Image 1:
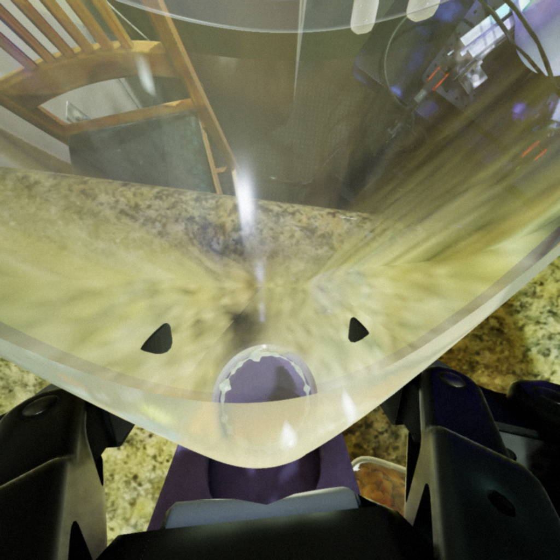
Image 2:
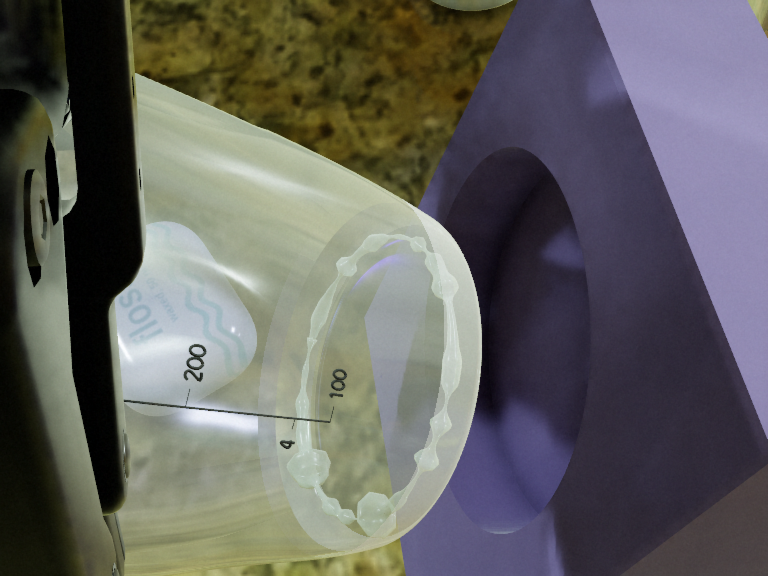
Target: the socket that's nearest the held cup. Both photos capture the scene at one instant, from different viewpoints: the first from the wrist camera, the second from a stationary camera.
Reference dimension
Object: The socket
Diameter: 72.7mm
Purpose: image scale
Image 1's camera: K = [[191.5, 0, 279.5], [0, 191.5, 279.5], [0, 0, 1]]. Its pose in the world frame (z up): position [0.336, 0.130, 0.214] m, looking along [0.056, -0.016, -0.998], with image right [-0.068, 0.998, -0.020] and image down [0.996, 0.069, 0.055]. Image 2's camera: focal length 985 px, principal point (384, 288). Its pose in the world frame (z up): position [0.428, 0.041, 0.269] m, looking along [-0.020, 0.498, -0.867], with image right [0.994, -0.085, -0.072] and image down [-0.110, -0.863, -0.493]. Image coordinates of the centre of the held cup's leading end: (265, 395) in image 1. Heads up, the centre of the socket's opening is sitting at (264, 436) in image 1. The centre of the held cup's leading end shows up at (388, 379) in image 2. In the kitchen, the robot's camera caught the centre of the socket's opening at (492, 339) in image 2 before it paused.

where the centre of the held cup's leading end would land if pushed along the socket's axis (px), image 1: (265, 410)
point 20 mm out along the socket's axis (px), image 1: (264, 417)
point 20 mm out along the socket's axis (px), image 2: (394, 335)
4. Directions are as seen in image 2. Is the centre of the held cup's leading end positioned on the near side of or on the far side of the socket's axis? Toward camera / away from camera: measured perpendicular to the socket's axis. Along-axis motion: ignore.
far side
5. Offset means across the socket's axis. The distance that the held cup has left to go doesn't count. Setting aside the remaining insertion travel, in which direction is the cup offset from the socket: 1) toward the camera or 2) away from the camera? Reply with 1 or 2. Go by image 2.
2
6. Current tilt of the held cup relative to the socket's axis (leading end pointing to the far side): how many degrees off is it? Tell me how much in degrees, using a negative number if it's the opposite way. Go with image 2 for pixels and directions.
+13
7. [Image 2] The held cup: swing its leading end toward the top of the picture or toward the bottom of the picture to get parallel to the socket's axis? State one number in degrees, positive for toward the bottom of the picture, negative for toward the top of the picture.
-8
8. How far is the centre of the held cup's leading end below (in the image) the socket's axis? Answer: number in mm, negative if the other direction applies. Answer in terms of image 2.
+8.4
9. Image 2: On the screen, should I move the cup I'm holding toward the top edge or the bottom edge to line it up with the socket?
top
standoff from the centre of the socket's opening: 16.1 mm
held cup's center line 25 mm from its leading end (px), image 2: (277, 359)
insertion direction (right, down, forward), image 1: [-0.02, 0.91, 0.42]
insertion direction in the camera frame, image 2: [0.95, 0.05, 0.32]
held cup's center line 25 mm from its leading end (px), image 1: (265, 379)
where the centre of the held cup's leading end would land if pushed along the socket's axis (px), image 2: (462, 380)
